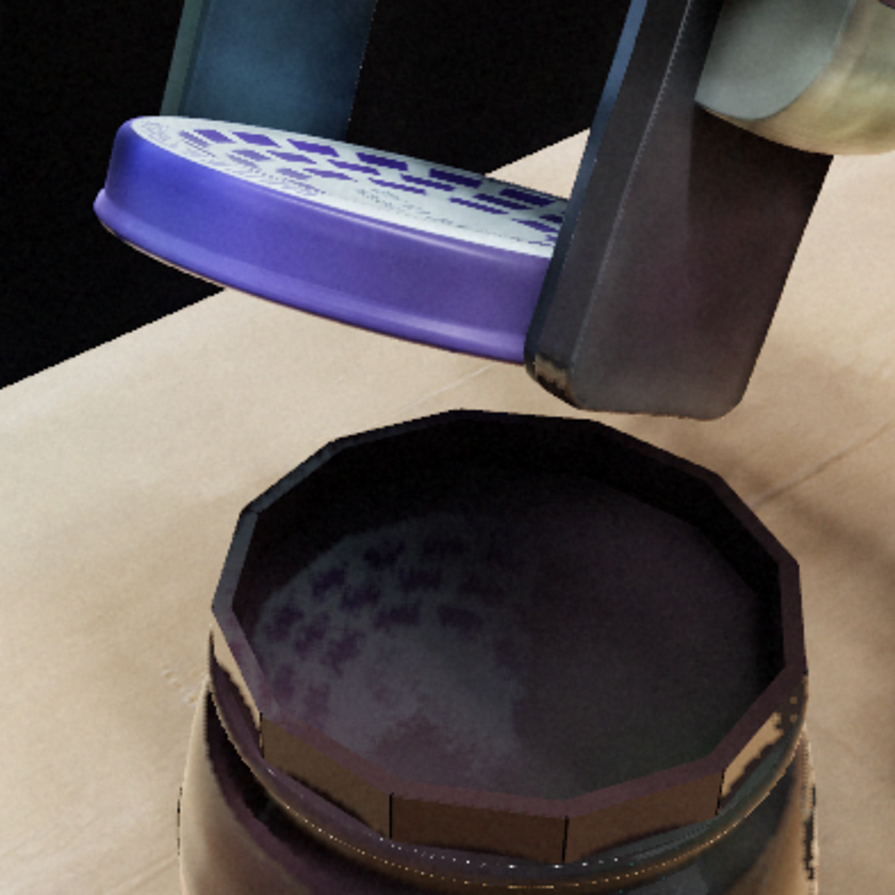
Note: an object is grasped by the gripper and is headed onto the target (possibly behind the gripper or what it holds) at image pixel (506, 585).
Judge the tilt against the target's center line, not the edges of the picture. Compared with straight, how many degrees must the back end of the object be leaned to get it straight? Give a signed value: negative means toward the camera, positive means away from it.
-24°

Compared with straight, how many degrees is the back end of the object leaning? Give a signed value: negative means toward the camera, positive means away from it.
+24°

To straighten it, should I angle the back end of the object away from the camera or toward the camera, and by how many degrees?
Toward the camera, 24 degrees

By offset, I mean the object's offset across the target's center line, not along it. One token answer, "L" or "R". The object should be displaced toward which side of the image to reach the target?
R

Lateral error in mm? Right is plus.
-11.0 mm

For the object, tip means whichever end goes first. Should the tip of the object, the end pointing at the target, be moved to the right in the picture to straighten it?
Yes

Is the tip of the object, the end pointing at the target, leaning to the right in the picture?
No

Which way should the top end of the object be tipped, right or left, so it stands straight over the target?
It should be tipped left.

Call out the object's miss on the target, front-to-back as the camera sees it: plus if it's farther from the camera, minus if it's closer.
+19.5 mm

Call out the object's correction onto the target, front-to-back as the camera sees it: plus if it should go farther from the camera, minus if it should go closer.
-19.5 mm
